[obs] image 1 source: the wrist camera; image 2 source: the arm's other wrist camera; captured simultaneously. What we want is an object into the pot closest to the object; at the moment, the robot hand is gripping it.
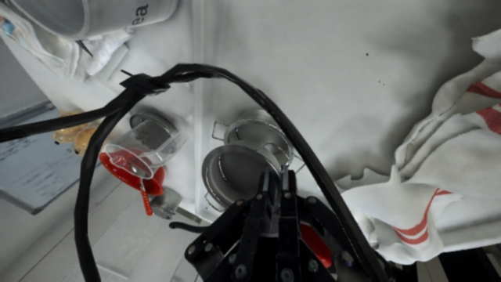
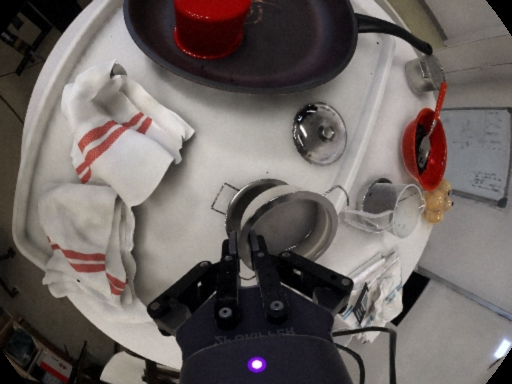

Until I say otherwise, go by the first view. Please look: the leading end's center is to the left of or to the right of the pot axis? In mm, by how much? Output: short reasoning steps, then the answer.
Leading end at (248, 169), pot at (256, 150)
Gap along the axis ≈ 28.8 mm
Pushed straight in, it lands at (254, 153)
Its miss has a component of 0.8 px left
Scale that way ≈ 0.73 px/mm
Offset = 0.8 / 0.73 = 1.1 mm
Answer: 1.1 mm left

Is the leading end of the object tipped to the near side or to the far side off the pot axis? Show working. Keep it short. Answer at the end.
If it were straight, the object would be seen about 56° from end-on
It's seen about 40° from end-on
Its tail end leans 56 - 40 = 16° to the near side, so its leading end points to the far side
Answer: far side

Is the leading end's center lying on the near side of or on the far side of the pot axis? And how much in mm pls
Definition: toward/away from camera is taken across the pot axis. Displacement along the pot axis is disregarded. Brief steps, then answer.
The first view: leading end at (248, 169), pot at (256, 150)
The second view: leading end at (281, 221), pot at (267, 221)
Let g be the gap along the axis, d the offset away from the first view's camera, and s the offset to the right in the first view
s ≈ -1.1 mm
In the first view it looks 27.4 mm out along the axis: 0.75 g + 0.66 d = 27.4
In the second view it looks -8.7 mm across the axis (down is positive): -0.95 d + 0.32 s = -8.7
Solving: g = 28.8 mm, d = 8.8 mm
Answer: 8.8 mm to the far side

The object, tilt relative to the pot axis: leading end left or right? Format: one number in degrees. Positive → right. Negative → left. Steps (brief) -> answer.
Leading end at (248, 169)
30 mm back along its center line: (239, 184)
If it were straight, that would be at (240, 190)
The difference has a component of 2.7 px left
At about 0.88 px/mm, that's 2.7 / 0.88 = 3.1 mm
Its tail end leans asin(3.1 / 30) = 6° that way, so its leading end points right
Answer: 6
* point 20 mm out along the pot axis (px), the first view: (252, 161)
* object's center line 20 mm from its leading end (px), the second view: (288, 233)
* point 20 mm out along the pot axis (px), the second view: (273, 226)
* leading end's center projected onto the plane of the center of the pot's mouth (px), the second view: (272, 214)

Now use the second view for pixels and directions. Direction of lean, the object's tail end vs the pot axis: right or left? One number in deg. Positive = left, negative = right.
2
